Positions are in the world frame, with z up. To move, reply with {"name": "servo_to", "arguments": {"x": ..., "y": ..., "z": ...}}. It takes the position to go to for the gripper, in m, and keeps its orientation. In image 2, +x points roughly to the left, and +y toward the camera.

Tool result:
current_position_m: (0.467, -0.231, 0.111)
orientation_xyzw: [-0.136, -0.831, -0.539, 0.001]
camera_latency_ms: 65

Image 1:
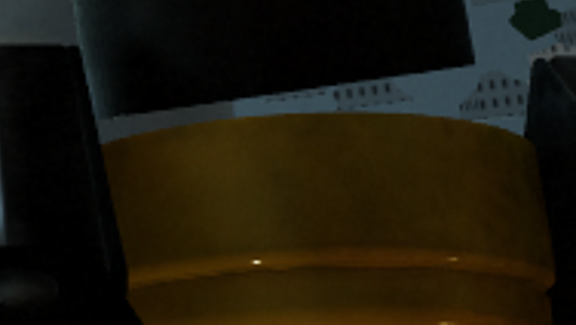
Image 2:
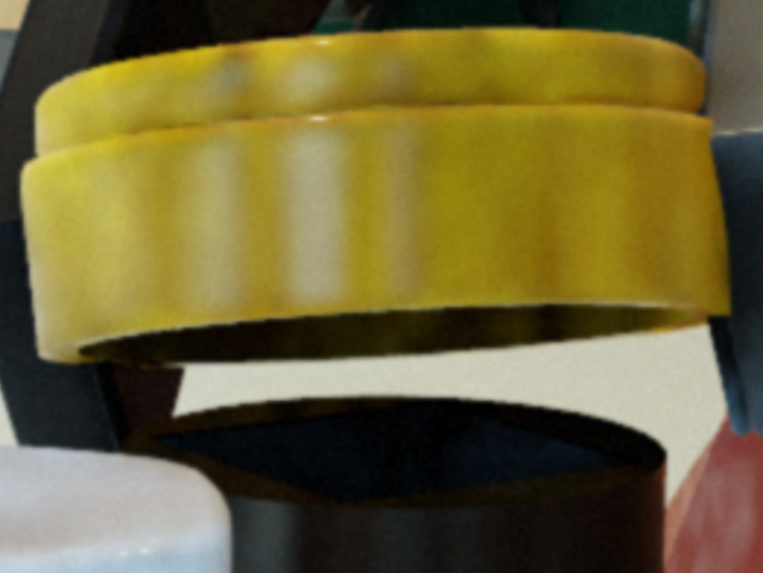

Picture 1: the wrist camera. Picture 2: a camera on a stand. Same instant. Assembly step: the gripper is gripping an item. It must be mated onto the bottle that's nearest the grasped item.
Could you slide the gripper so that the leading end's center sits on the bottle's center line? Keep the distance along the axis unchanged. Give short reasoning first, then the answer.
Now at (0.467, -0.231, 0.111)
Move by (-0.001, 0.000, 0.000)
x: 0.467 - 0.001 = 0.466
y: -0.231 + 0.000 = -0.231
z: 0.111 + 0.000 = 0.111
=> {"name": "servo_to", "arguments": {"x": 0.466, "y": -0.231, "z": 0.111}}
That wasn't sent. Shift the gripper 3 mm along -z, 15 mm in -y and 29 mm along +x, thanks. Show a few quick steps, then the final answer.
Now at (0.467, -0.231, 0.111)
Move by (0.029, -0.015, -0.003)
x: 0.467 + 0.029 = 0.496
y: -0.231 - 0.015 = -0.246
z: 0.111 - 0.003 = 0.108
=> {"name": "servo_to", "arguments": {"x": 0.496, "y": -0.246, "z": 0.108}}
